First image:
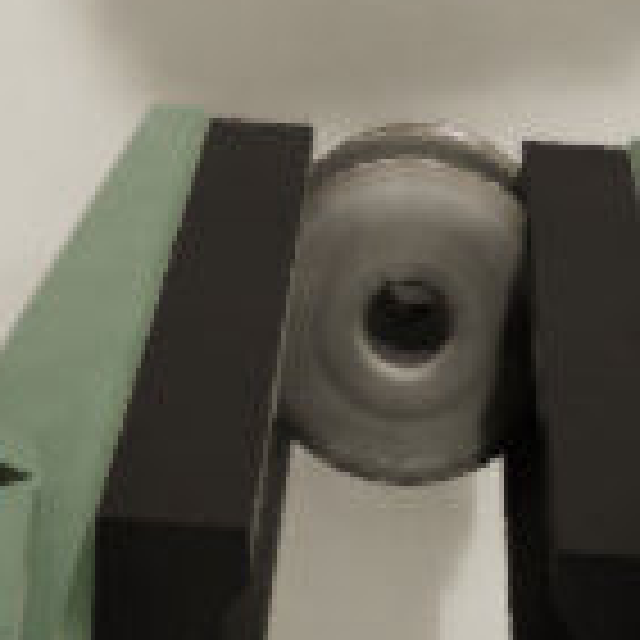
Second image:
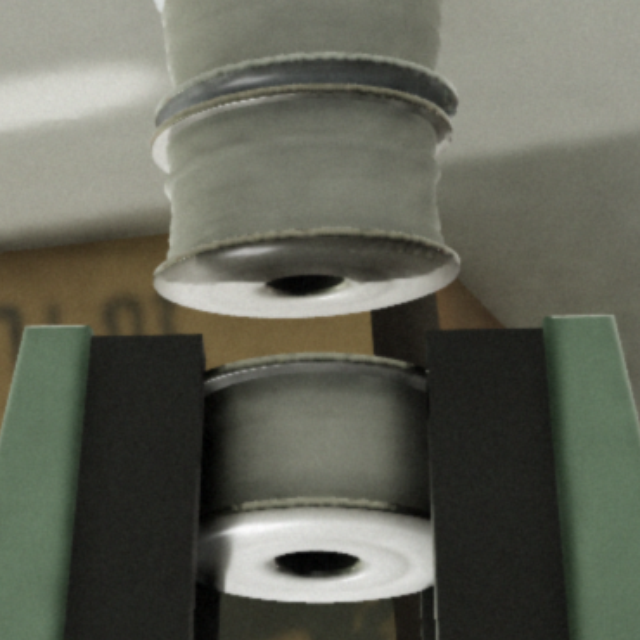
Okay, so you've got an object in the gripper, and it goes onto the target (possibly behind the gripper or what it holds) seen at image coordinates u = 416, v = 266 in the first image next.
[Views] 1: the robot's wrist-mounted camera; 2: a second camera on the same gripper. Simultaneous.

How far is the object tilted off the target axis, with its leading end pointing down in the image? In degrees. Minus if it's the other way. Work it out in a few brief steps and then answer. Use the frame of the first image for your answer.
Leading end at (407, 279)
10 mm back along its center line: (407, 318)
If it were straight, that would be at (404, 287)
The difference has a component of 31.4 px down in the image
At about 15.18 px/mm, that's 31.4 / 15.18 = 2.1 mm
Its rear end leans asin(2.1 / 10) = 12° that way, so its leading end points up in the image
Final answer: -12
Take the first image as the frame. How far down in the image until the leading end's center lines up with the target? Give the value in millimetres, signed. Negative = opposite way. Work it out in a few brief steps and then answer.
Leading end at (407, 279), target at (416, 266)
Gap along the axis ≈ 8.7 mm
Pushed straight on, it lands at (410, 274)
Its miss has a component of 7.2 px down in the image
Scale that way ≈ 13.36 px/mm
Offset = 7.2 / 13.36 = 0.5 mm
Final answer: -0.5
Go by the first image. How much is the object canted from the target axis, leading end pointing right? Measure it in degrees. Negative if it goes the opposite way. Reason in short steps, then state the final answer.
Leading end at (407, 279)
10 mm back along its center line: (407, 318)
If it were straight, that would be at (404, 287)
The difference has a component of 3.0 px right
At about 14.75 px/mm, that's 3.0 / 14.75 = 0.2 mm
Its rear end leans asin(0.2 / 10) = 1° that way, so its leading end points left
Final answer: -1
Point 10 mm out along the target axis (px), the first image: (413, 273)
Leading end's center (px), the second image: (316, 406)
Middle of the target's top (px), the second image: (306, 289)
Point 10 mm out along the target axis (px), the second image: (311, 425)
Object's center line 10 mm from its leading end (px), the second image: (317, 541)
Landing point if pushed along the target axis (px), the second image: (311, 286)
